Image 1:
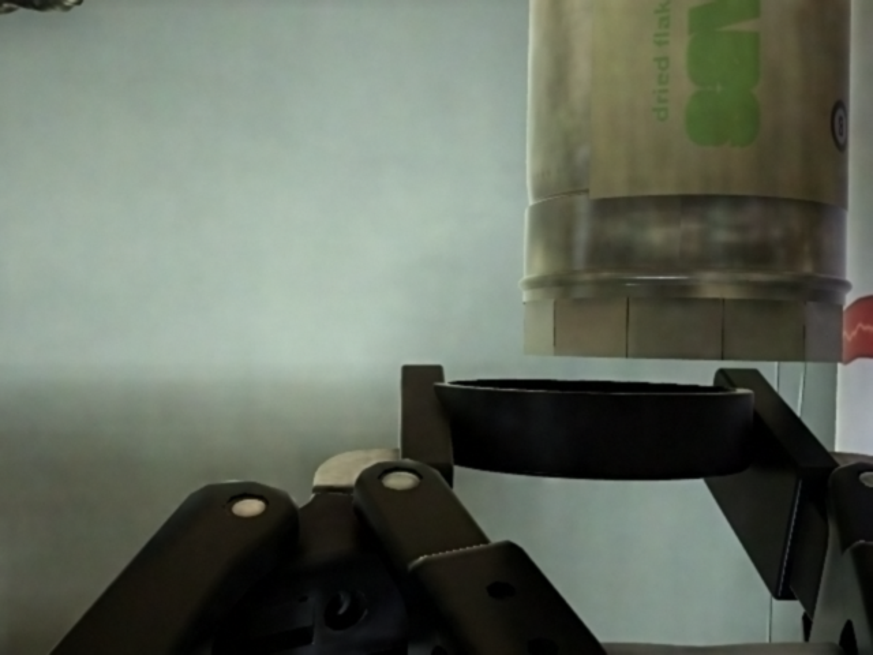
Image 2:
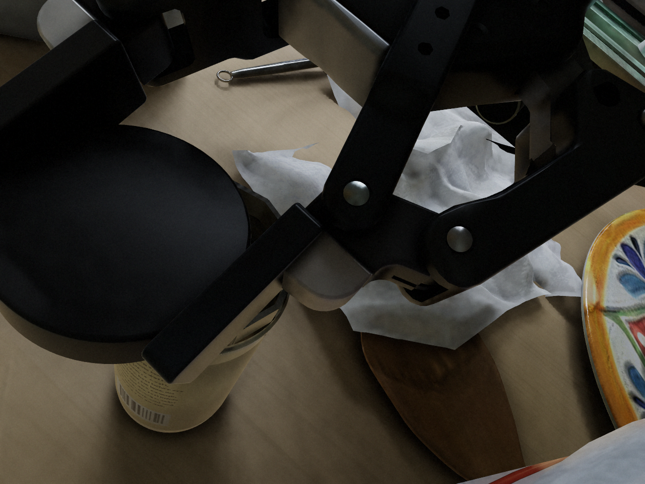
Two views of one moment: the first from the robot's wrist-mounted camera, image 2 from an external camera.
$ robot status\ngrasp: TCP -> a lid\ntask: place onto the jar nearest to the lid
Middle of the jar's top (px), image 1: (677, 358)
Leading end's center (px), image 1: (589, 385)
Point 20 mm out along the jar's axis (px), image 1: (675, 497)
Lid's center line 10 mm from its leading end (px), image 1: (588, 448)
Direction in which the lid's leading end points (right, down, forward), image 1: [0.02, -1.00, 0.01]
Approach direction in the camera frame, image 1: [0.02, -1.00, 0.02]
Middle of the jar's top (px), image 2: (209, 247)
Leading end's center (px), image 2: (125, 248)
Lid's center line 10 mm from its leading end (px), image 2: (125, 223)
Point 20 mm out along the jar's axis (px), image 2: (223, 197)
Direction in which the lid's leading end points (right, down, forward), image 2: [-0.32, 0.51, 0.80]
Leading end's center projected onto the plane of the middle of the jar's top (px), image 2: (125, 259)
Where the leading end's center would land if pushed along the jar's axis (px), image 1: (589, 355)

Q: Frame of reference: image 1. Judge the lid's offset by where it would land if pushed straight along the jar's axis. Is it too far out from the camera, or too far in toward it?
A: Too far out from the camera, 13.7 mm.

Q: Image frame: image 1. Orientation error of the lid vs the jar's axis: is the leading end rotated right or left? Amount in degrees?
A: 0°

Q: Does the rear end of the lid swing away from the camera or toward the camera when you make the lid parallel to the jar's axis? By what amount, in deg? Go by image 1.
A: 0°
